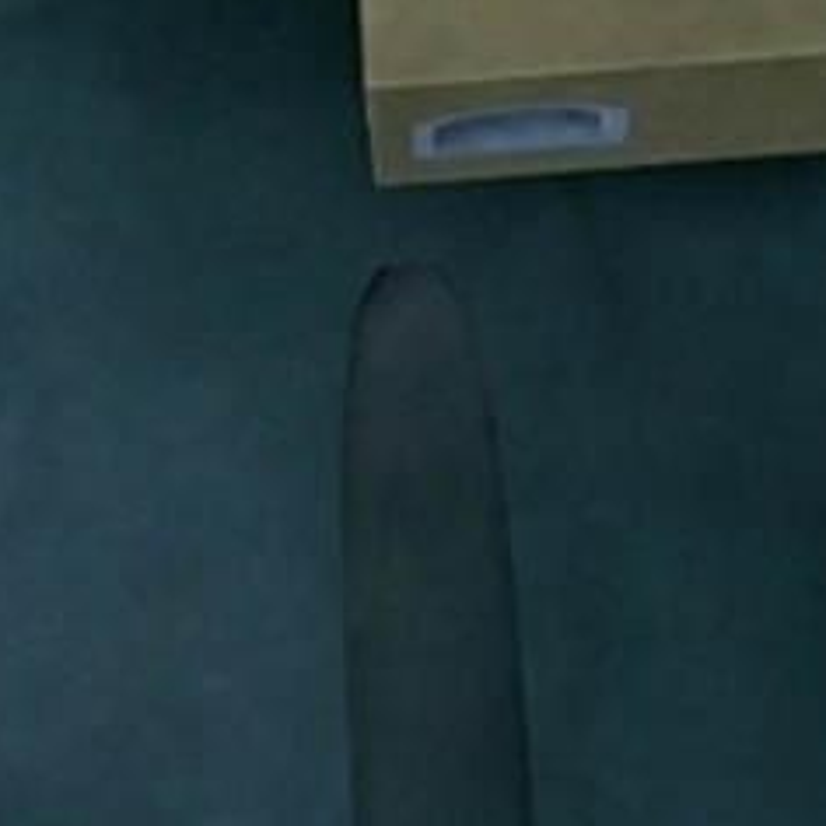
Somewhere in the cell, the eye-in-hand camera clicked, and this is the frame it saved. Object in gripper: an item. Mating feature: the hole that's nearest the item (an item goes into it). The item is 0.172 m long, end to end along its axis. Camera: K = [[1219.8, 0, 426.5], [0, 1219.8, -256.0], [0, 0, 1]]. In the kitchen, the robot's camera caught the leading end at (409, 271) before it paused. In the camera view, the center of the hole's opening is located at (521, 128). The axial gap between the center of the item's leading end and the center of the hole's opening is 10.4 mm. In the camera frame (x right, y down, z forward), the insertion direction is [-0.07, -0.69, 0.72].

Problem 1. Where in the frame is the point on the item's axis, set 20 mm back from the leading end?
(423, 524)
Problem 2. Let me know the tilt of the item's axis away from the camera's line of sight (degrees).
49
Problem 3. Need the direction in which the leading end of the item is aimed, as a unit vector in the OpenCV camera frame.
[-0.06, -0.43, 0.90]
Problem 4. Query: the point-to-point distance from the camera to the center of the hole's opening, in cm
10.9 cm
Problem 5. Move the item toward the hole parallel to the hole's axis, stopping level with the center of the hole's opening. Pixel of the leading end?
(401, 150)
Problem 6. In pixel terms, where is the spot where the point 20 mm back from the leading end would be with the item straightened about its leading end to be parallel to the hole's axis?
(426, 566)
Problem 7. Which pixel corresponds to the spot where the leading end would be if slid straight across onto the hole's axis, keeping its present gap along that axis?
(537, 249)
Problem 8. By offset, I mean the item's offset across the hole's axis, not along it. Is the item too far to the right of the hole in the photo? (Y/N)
N
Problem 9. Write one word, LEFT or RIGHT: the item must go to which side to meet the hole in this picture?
RIGHT
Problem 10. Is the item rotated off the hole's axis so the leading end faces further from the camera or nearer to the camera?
Further
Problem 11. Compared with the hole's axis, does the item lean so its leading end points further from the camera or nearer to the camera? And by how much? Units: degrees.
18 deg further
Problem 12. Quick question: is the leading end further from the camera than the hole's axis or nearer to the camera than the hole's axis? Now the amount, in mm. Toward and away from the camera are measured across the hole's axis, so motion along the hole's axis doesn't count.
1.7 mm further
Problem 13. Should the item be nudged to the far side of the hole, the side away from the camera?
No
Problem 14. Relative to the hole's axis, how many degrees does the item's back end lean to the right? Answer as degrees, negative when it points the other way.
1
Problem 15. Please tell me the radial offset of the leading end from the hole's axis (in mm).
10.5
